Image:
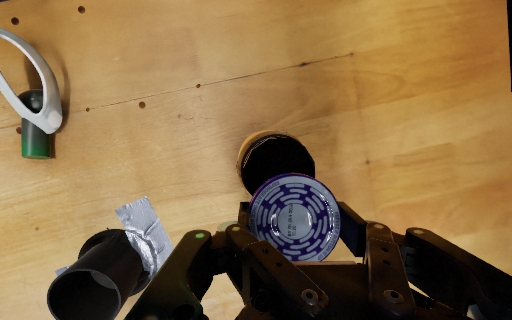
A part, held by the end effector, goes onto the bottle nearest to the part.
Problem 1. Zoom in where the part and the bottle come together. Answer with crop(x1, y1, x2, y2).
crop(170, 120, 370, 320)
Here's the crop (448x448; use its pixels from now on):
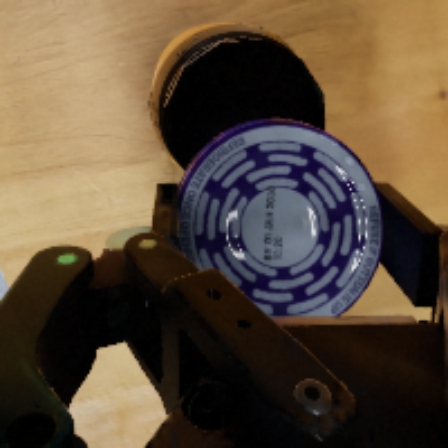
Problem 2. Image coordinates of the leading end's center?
[274, 221]
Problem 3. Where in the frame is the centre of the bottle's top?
[246, 122]
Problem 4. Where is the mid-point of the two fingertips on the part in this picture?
[266, 201]
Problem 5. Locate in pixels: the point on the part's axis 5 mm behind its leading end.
[277, 225]
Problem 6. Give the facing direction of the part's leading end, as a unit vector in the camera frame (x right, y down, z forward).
[-0.03, 0.05, 1.00]
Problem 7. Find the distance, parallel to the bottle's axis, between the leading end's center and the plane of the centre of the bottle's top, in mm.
Can't tell exactly when looking along the axis: roughly 14 to 33 mm. A look from the side would settle it.
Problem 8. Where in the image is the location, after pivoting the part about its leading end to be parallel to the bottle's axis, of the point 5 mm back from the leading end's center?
[278, 227]
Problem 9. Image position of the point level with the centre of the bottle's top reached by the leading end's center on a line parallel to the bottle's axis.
[260, 197]
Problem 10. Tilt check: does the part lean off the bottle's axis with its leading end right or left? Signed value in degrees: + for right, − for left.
+2
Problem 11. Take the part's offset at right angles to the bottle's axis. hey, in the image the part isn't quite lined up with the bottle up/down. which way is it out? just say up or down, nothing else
down
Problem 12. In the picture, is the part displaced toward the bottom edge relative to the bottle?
Yes
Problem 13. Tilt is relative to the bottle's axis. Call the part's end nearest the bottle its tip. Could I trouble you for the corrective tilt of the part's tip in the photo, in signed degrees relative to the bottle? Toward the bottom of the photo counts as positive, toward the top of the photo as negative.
-10°
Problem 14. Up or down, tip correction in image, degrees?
Up 10°
